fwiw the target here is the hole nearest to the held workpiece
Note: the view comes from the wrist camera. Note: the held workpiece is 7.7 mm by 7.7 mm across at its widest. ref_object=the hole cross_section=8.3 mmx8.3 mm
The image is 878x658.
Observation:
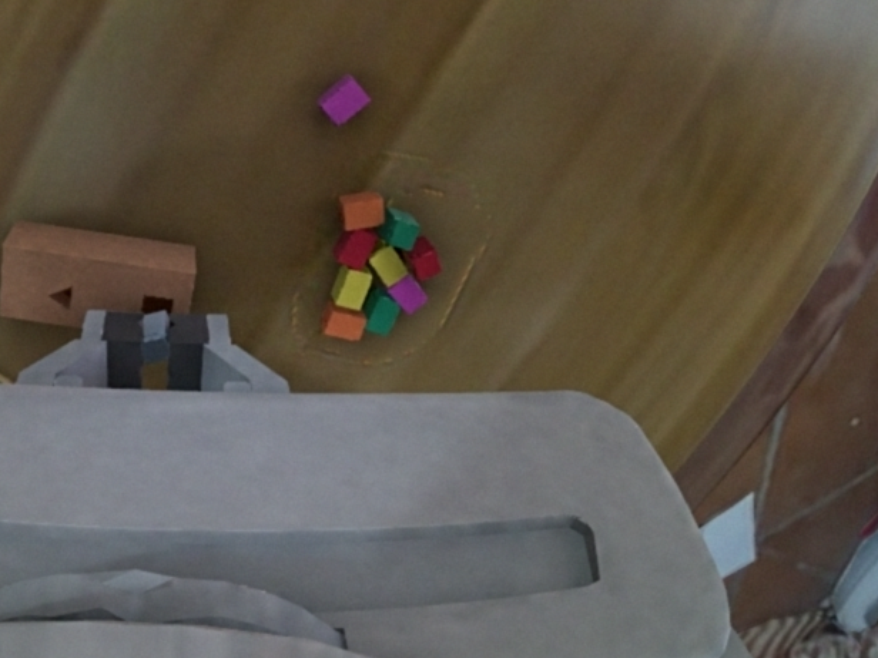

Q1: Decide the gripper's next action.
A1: Tilt the held workpiece's rear end 8° to the near side, pivoting on its leading end. Roll it 26° clockwise, as seen from its rear end. Shift the held workpiece 2.3 mm to the near side. Then push it straight in.

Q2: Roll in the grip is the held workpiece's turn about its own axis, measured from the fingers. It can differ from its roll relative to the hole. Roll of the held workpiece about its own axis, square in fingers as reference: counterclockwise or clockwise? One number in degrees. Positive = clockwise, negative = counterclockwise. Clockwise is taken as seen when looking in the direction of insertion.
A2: -19

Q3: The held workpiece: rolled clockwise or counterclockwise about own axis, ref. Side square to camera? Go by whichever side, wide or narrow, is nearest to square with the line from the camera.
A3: counterclockwise

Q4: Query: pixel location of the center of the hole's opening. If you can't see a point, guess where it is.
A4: [157, 311]

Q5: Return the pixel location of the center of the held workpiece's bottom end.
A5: [156, 324]

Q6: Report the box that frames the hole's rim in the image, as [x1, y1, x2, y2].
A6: [139, 295, 175, 327]

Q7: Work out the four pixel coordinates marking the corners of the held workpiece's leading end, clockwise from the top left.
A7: [137, 316], [165, 309], [174, 332], [147, 338]

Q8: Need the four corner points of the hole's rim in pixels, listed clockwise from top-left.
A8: [143, 295], [175, 299], [170, 327], [139, 323]

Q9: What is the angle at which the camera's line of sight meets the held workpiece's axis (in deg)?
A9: 36°

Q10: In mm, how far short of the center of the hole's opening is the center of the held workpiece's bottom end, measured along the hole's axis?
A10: 3.0 mm

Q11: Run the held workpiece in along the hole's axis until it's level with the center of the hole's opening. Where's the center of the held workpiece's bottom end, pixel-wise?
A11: [156, 319]
